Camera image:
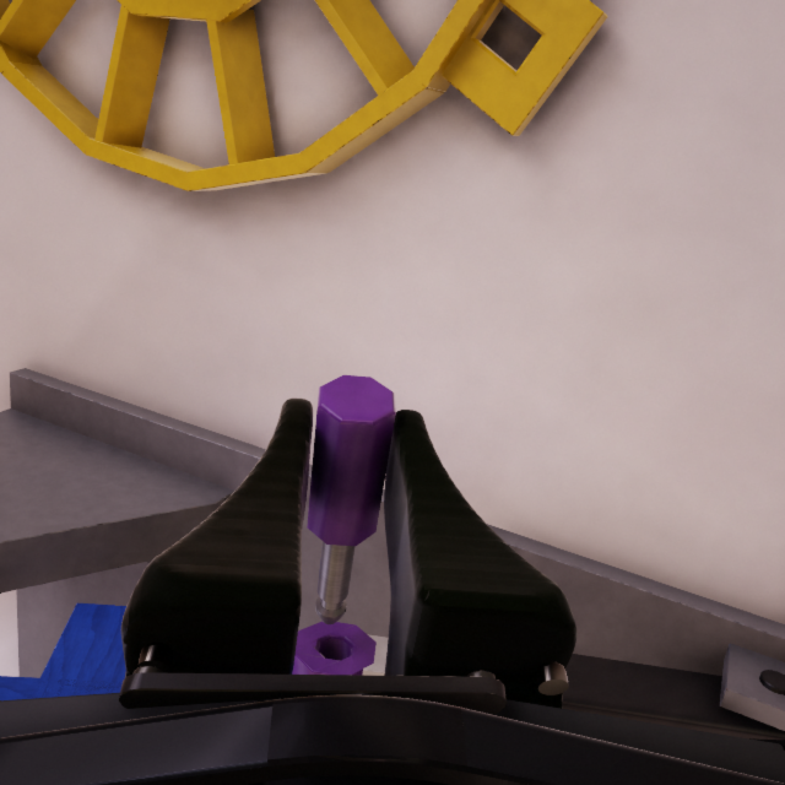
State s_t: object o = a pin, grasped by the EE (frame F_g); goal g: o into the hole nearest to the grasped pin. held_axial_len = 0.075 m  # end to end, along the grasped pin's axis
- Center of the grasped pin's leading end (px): (329,618)
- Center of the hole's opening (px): (335,647)
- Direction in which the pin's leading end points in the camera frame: [-0.13, 0.78, 0.61]
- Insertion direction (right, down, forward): [-0.12, 0.94, 0.31]
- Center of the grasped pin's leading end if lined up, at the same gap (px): (338,620)
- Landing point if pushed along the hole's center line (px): (326,644)
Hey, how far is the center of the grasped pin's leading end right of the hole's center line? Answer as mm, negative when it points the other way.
-2
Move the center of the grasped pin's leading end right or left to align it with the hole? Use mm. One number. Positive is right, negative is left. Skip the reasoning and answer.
2
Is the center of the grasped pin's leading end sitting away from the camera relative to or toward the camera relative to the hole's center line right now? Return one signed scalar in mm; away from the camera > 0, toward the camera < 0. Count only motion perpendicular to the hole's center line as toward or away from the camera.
1
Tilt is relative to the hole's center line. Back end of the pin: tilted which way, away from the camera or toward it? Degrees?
Toward the camera, 19°
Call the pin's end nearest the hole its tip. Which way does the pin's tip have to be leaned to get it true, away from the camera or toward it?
Toward
